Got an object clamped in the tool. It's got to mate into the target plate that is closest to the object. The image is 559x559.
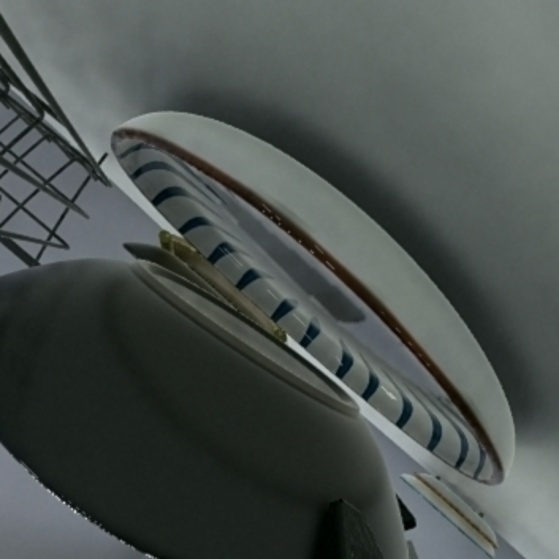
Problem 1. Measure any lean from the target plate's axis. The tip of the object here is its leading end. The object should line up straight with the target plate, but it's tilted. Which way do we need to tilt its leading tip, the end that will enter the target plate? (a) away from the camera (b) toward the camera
a
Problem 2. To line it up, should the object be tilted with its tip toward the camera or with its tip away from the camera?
Tilt it 6.1° with its tip away from the camera.
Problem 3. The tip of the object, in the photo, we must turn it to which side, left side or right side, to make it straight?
right
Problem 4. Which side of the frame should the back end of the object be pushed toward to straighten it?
Left
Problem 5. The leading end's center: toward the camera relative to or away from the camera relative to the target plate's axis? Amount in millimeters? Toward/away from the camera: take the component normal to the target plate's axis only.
Unclear from this view: probably between 23.0 mm toward and 1.0 mm away. A closer look or another angle would help.
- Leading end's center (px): [252, 329]
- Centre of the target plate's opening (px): [296, 319]
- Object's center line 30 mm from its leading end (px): [210, 393]
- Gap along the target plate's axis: 15.2 mm
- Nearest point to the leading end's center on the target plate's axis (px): [271, 347]
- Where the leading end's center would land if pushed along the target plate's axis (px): [278, 300]
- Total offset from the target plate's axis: 12.4 mm
